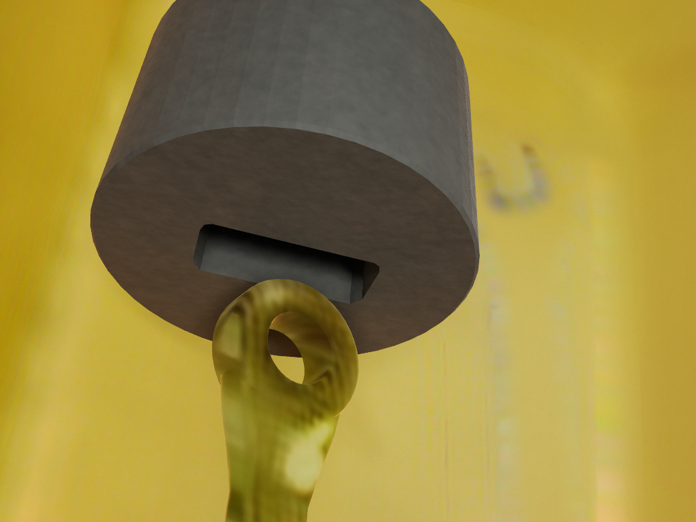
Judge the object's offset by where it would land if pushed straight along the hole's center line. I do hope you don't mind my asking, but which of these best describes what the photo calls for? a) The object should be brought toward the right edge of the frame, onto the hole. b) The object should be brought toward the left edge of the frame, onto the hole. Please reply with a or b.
b

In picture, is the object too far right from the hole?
Yes

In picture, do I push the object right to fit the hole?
No

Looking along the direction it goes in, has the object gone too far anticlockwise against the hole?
No

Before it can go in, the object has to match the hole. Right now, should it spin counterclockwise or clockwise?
counterclockwise

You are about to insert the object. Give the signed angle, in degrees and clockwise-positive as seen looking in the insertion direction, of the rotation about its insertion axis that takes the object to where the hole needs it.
-20°

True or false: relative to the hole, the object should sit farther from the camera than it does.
False

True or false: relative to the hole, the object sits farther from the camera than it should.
True

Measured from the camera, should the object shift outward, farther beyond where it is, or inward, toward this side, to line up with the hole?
Inward
